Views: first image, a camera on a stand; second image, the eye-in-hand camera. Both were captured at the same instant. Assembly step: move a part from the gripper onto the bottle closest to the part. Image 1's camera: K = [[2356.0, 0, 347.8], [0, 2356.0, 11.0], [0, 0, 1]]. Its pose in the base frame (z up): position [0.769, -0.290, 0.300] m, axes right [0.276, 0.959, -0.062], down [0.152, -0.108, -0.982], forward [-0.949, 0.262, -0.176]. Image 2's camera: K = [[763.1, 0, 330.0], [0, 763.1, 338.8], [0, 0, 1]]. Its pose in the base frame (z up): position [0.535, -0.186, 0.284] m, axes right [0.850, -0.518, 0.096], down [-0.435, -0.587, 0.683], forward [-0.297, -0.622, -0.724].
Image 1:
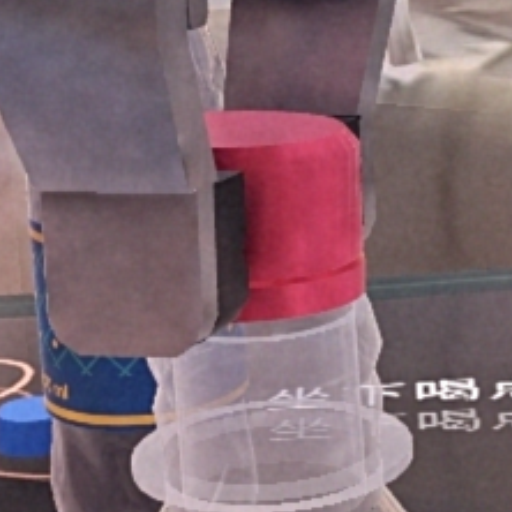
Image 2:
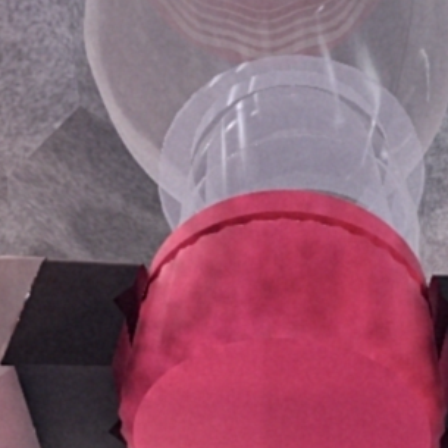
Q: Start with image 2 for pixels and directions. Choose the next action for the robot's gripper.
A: Swing the part's tail end 4° right, pivoting on its leading end. Move the part 2 mm right and 4 mm toward the camera. Then slide it straight on.
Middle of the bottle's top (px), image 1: (261, 308)
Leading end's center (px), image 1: (233, 291)
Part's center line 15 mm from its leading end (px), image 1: (230, 164)
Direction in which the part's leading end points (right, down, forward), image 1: [0.02, 0.99, 0.11]
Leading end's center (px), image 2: (288, 312)
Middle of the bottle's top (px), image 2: (303, 275)
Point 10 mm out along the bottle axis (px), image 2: (310, 337)
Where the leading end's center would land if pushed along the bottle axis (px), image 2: (287, 304)
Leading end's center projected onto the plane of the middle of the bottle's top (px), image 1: (233, 302)
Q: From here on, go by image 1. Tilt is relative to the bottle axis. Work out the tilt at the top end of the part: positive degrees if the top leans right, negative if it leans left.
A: +3°
